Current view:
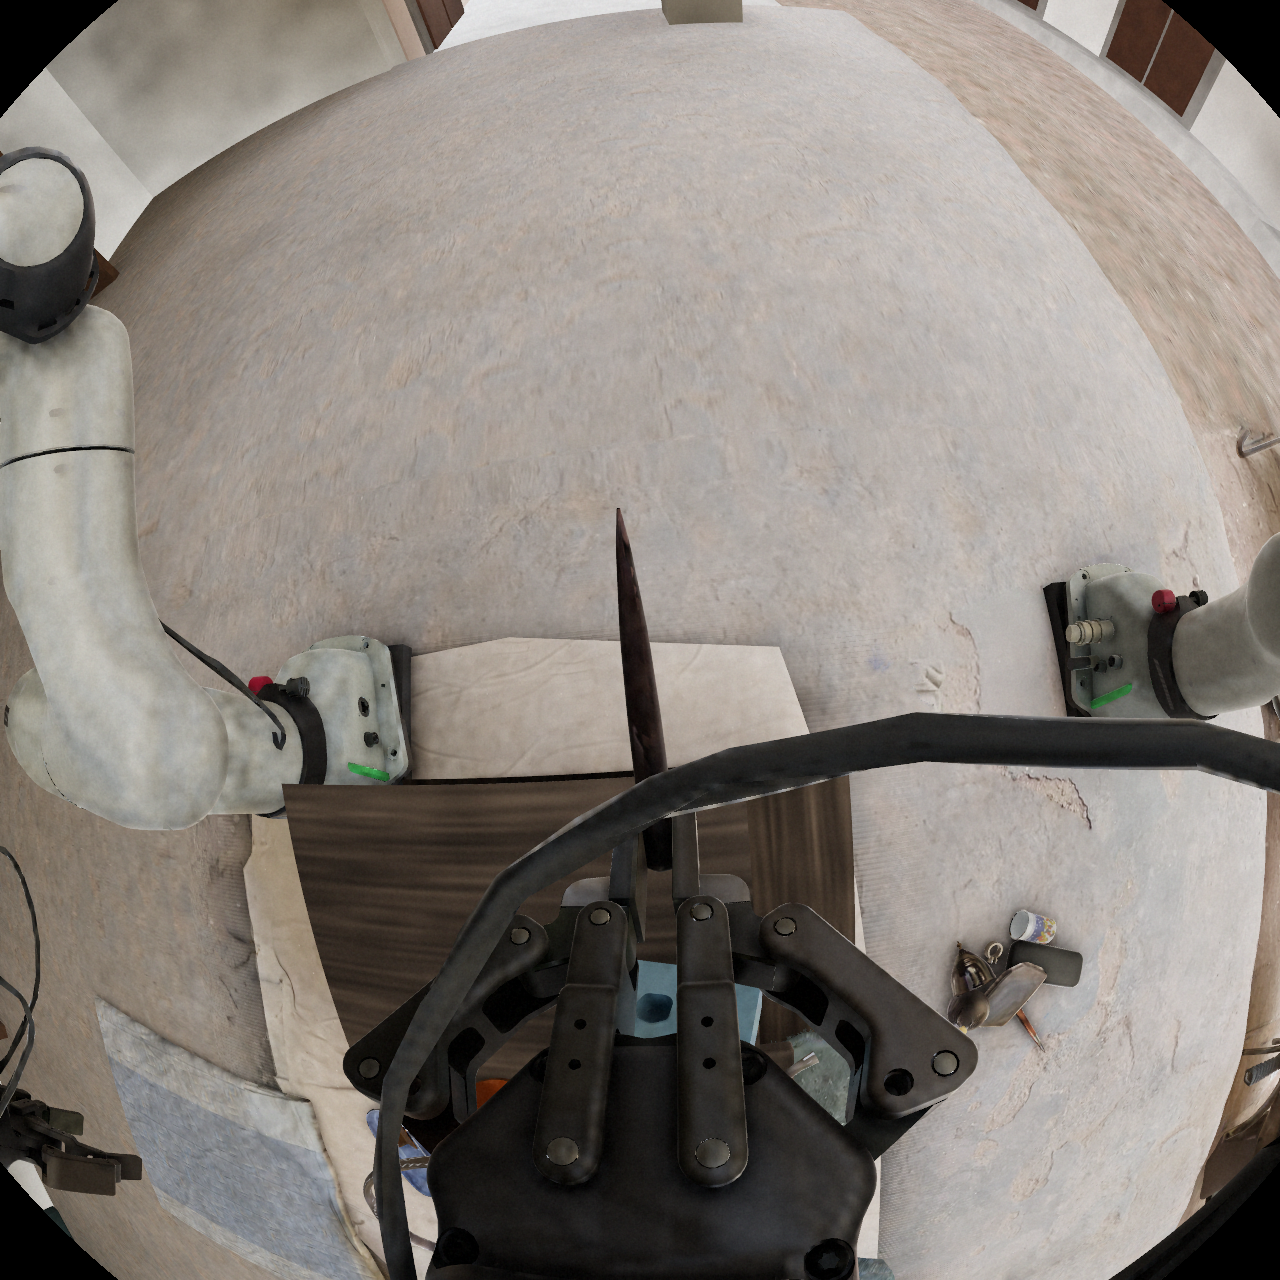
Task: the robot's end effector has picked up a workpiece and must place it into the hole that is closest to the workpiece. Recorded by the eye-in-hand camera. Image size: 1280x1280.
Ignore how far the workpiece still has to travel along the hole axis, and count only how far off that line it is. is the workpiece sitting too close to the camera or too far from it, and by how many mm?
too close to the camera, 2.0 mm
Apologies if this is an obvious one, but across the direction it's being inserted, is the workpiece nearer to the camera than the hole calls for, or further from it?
nearer
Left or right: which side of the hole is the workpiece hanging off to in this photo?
right
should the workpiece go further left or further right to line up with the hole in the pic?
further left
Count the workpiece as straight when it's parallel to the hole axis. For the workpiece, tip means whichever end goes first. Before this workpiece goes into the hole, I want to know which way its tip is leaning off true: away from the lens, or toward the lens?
Away from the lens
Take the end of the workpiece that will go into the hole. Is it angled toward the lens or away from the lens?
Away from the lens
